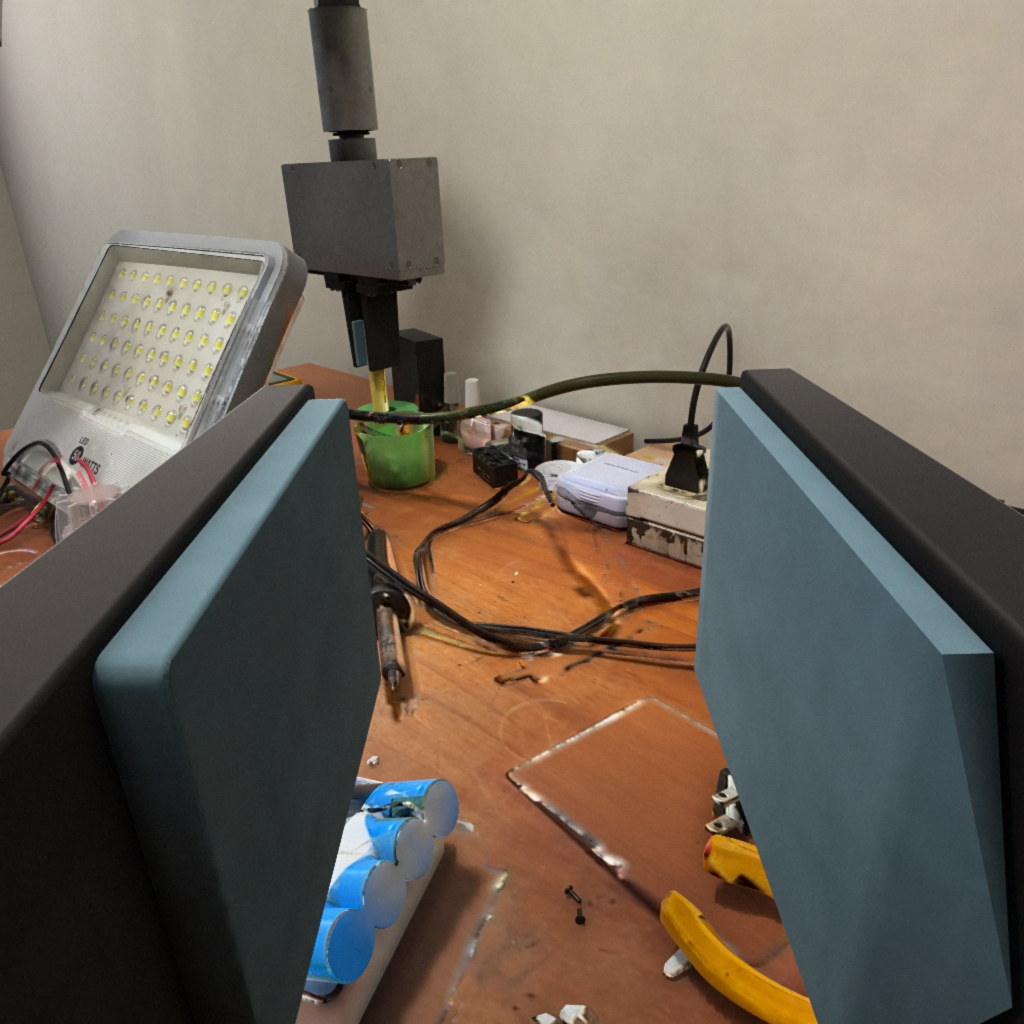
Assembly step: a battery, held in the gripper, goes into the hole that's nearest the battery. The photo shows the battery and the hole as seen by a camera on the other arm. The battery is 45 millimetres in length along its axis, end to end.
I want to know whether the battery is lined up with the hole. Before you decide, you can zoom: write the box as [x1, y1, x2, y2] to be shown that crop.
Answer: [320, 350, 420, 450]
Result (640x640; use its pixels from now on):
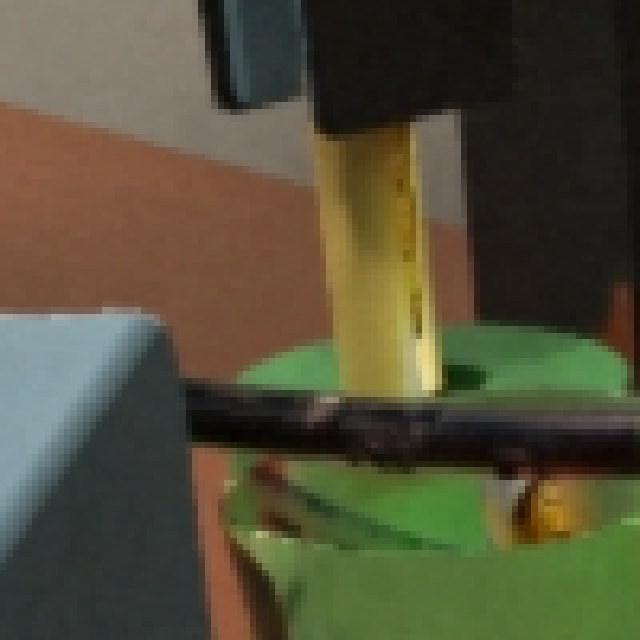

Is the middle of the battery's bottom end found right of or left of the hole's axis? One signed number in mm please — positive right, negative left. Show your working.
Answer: Leading end at (391, 388), hole at (427, 381)
Gap along the axis ≈ 1.3 mm
Pushed straight in, it lands at (392, 397)
Its miss has a component of 37.0 px left
Scale that way ≈ 7.31 px/mm
Offset = 37.0 / 7.31 = 5.1 mm
Final answer: -5.1

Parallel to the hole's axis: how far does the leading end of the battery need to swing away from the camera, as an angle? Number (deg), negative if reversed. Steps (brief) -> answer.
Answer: If it were straight, the battery would be seen about 73° from end-on
It's seen about 74° from end-on
Its tail end leans 74 - 73 = 1° away from the camera, so its leading end points toward the camera
Final answer: 1
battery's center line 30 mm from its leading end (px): (366, 174)
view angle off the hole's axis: 73°
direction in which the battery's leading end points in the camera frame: [0.04, 0.91, 0.41]
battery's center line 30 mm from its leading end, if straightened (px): (370, 174)
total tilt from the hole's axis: 1°
